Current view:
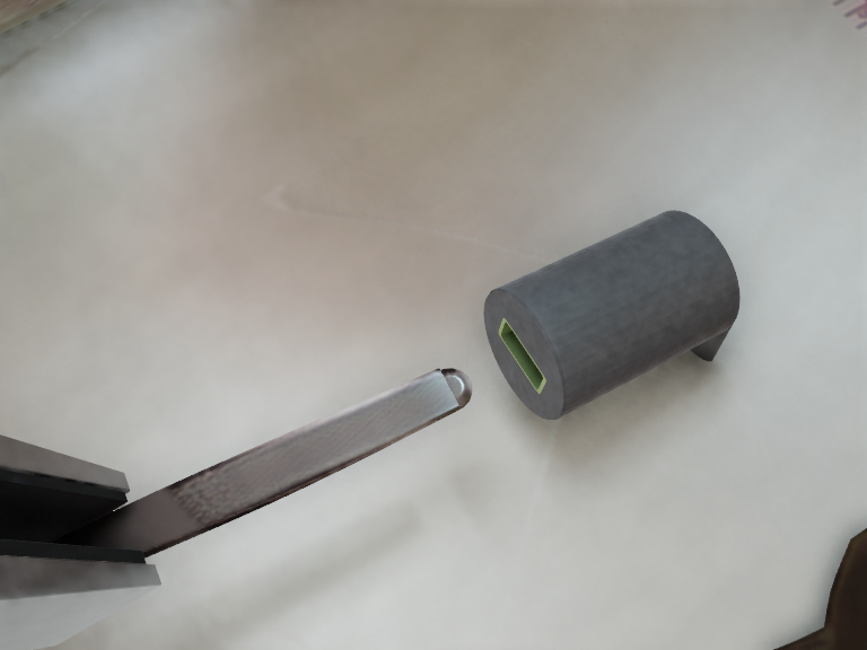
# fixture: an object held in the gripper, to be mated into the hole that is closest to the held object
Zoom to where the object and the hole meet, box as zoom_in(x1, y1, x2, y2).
zoom_in(300, 220, 590, 510)
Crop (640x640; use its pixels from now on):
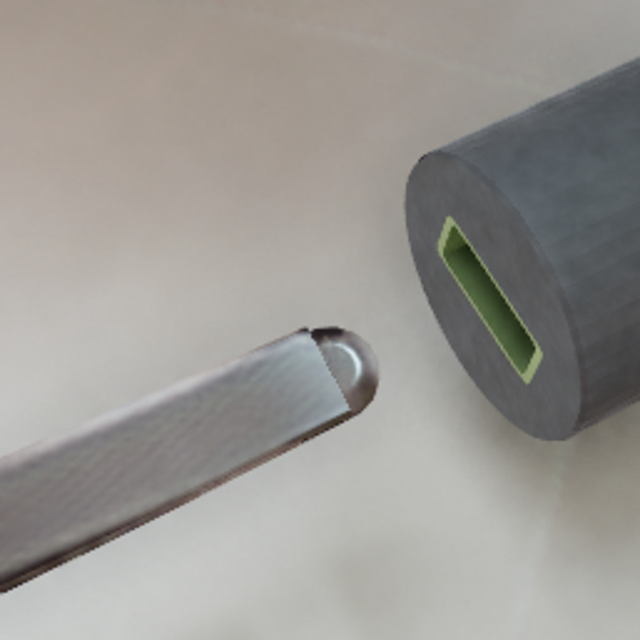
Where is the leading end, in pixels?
(374, 351)
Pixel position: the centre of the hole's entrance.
(488, 299)
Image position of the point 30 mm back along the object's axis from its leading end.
(76, 493)
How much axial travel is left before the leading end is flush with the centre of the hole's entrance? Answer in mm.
12.7 mm
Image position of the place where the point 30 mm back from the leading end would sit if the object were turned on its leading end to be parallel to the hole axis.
(81, 494)
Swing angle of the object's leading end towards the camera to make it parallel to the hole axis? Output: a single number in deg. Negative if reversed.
-8
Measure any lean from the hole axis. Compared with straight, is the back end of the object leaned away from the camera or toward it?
Away from the camera
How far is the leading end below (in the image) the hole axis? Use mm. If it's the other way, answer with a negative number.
-0.3
